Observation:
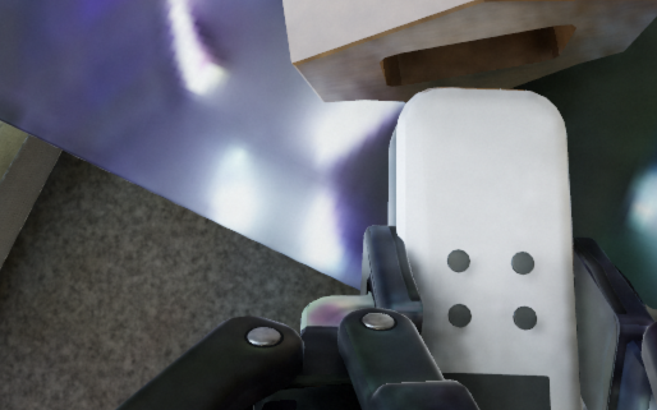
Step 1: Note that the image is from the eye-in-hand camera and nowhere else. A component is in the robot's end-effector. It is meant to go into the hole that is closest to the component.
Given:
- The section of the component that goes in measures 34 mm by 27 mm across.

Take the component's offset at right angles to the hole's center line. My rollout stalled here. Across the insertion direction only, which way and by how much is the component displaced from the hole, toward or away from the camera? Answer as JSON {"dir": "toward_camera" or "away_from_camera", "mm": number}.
{"dir": "away_from_camera", "mm": 10.2}

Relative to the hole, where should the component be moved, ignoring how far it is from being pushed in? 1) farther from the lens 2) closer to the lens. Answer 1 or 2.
2

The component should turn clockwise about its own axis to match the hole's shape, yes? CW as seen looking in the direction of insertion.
no

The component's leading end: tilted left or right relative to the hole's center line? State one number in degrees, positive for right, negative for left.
8

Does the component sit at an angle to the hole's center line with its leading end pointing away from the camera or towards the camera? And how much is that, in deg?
8 deg away

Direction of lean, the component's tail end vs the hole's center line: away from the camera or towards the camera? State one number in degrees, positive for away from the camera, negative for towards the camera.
-8

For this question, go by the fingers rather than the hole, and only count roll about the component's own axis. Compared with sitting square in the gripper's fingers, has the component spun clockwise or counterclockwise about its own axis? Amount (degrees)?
0 deg

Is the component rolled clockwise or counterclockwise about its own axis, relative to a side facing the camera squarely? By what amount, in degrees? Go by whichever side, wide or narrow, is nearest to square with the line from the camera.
11 deg clockwise

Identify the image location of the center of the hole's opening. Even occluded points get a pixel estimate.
(474, 58)

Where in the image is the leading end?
(471, 102)

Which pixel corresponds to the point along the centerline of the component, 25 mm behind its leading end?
(474, 216)

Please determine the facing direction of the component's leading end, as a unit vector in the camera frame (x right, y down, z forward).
[0.03, -0.96, 0.29]

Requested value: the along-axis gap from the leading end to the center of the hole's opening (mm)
7.2

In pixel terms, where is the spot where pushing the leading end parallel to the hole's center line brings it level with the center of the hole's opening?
(465, 70)
